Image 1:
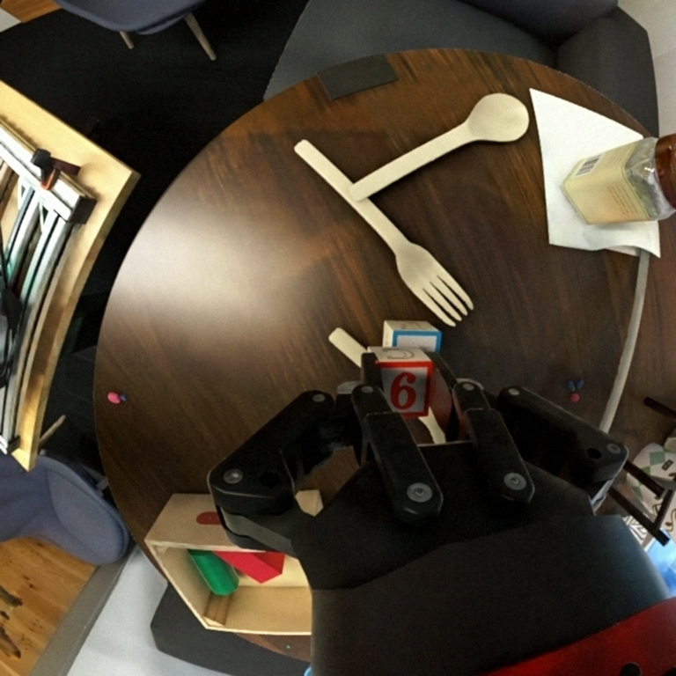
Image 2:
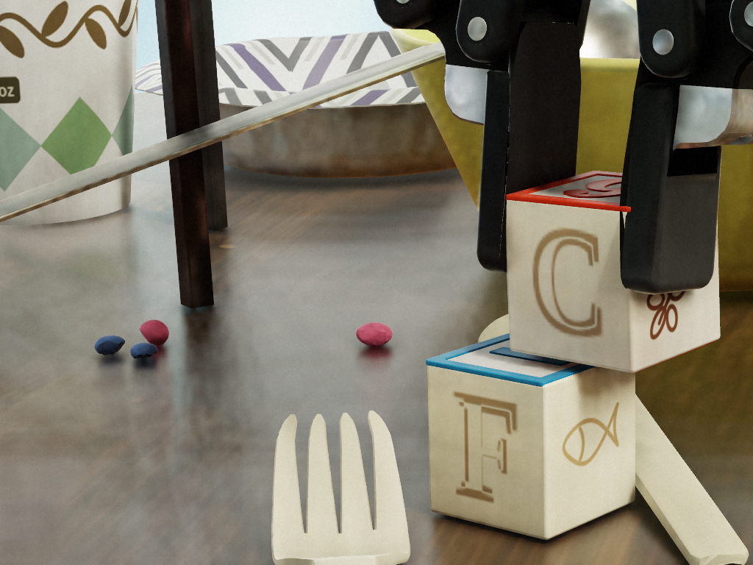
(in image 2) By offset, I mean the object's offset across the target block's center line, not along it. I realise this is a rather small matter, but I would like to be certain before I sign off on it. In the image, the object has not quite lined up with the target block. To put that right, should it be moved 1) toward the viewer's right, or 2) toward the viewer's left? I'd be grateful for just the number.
2
